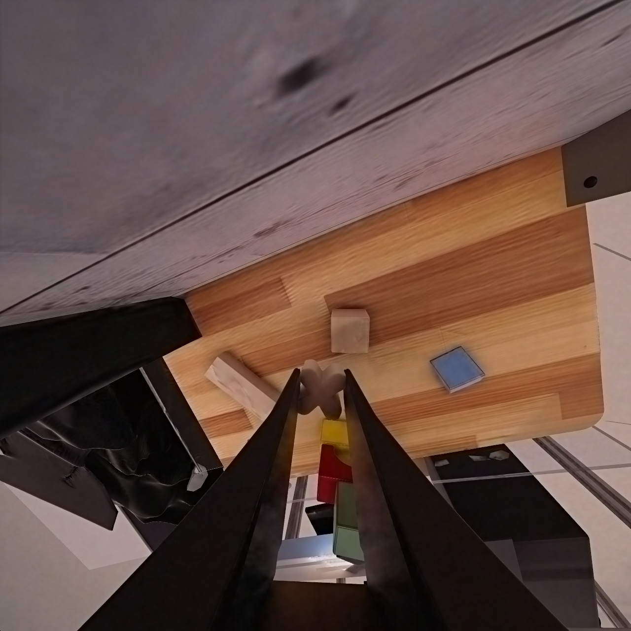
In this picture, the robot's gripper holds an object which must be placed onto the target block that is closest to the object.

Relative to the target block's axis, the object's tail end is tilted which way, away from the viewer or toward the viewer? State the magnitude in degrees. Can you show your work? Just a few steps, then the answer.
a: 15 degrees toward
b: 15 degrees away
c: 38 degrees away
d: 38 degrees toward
Leading end at [320, 380]
20 mm back along its center line: [320, 391]
If it were straight, that would be at [317, 400]
The difference has a component of 8.1 px toward the viewer
At about 1.56 px/mm, that's 8.1 / 1.56 = 5.2 mm
Its tail end leans asin(5.2 / 20) = 15° that way, so its leading end points away from the viewer
Answer: a
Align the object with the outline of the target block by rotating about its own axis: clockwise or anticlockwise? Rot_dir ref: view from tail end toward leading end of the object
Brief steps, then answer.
Across its leading end, its midline runs from [301, 376] to [340, 383]
Matched to the target block, that would run from [301, 380] to [340, 380]
So it's rolled about 9° clockwise
Answer: Anticlockwise
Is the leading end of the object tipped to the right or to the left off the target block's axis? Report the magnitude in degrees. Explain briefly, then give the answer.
Leading end at [320, 380]
20 mm back along its center line: [320, 391]
If it were straight, that would be at [317, 400]
The difference has a component of 2.9 px to the right
At about 1.79 px/mm, that's 2.9 / 1.79 = 1.6 mm
Its tail end leans asin(1.6 / 20) = 5° that way, so its leading end points to the left
Answer: Left, 5 degrees
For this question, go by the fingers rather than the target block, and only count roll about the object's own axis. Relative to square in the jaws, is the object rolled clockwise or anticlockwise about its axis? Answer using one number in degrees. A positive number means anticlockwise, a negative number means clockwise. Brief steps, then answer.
Across its leading end, its midline runs from [301, 376] to [340, 383]
Square in the fingers, that would run from [301, 379] to [340, 380]
So it's rolled about 8° clockwise
Answer: -8
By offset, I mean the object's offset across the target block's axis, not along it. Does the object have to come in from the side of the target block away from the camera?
Yes
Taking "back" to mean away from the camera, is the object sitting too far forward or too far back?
too far back
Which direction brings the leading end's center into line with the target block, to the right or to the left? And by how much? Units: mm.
Right, 19.1 mm
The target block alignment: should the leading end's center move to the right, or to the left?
Right
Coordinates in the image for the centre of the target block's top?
[350, 335]
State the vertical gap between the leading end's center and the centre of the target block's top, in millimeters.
35.1 mm
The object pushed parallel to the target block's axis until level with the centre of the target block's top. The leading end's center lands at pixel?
[325, 356]
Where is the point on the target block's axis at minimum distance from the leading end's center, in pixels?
[352, 355]
